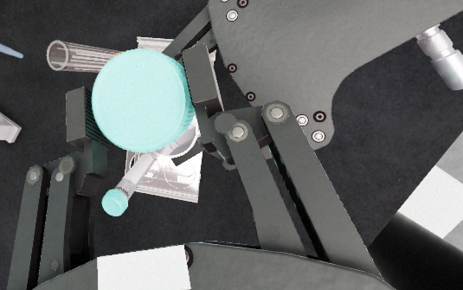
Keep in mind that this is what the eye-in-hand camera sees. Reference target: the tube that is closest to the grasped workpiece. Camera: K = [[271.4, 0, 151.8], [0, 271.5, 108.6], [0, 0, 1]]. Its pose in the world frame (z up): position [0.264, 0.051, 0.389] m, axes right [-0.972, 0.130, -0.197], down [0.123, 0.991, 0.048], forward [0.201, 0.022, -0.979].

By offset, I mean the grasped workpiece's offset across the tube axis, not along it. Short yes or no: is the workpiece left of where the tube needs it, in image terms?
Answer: Yes
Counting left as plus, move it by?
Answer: -2.7 mm
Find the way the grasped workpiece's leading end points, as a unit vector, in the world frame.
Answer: [-0.07, 0.02, -1.00]
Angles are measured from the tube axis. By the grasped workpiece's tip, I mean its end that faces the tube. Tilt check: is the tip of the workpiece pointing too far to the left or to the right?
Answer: right
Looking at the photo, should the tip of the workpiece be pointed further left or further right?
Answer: It should be pointed further left.
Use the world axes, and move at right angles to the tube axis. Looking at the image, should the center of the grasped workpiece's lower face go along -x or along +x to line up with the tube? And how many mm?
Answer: -x, 0.8 mm
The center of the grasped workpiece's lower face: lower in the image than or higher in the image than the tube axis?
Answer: Higher
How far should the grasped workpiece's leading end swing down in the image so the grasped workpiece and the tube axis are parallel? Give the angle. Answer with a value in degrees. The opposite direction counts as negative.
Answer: 0
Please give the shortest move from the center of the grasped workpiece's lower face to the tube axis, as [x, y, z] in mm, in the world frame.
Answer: [-0.8, 14.2, 0.0]
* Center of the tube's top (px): (168, 128)
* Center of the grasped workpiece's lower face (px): (149, 100)
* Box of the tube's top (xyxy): [139, 99, 197, 158]
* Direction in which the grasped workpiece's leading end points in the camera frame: [0.27, -0.04, 0.96]
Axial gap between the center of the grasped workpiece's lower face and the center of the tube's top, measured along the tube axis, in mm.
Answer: Hard to tell from nearly end-on: roughly 28 to 42 mm. A look from the side would help.
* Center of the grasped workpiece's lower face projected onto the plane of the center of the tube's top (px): (162, 99)
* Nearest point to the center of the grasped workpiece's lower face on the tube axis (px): (156, 139)
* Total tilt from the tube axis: 4 degrees
